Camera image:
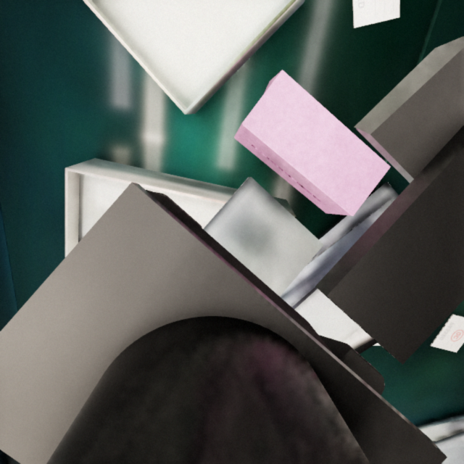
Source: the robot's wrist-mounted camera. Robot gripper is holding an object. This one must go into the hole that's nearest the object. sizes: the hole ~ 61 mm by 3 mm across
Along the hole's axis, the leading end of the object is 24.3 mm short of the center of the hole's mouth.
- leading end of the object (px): [287, 210]
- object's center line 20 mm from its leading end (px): [264, 236]
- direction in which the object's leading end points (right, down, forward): [0.66, -0.75, 0.04]

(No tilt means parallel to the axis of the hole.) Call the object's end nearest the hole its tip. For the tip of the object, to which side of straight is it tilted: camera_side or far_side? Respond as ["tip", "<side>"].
["tip", "far_side"]

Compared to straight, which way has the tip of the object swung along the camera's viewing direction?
Away from the camera

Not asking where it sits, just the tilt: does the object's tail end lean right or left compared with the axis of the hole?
left

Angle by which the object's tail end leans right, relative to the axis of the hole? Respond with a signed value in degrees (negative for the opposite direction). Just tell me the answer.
-4

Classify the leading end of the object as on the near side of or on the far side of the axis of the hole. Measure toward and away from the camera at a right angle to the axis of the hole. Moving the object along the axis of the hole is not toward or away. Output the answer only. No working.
near side
